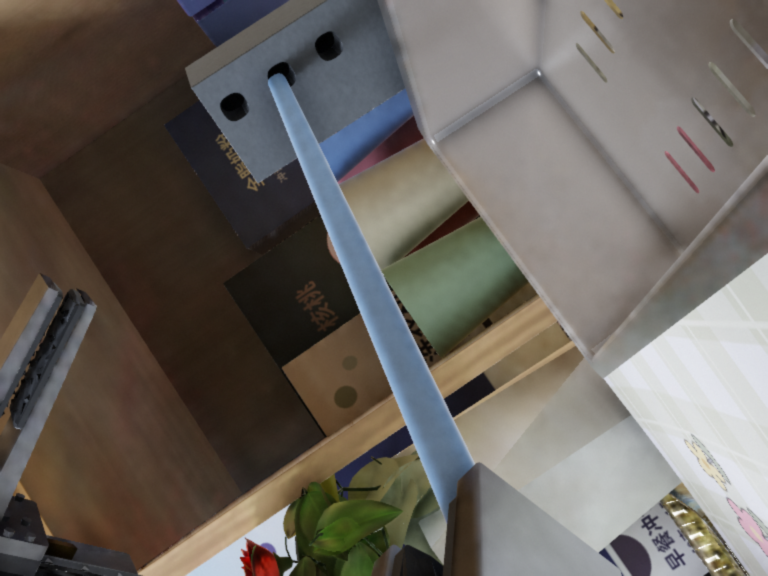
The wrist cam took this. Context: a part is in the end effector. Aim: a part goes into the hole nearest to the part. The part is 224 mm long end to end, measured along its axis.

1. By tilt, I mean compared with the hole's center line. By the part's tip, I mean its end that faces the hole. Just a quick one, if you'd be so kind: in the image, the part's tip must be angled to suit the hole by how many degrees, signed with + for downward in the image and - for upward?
+11°

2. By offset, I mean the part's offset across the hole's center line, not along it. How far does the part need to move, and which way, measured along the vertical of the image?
0.8 mm toward the top

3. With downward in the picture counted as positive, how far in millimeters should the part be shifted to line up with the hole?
-0.8 mm

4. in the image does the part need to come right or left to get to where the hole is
right

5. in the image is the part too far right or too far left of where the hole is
too far left

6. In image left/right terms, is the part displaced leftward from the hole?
Yes
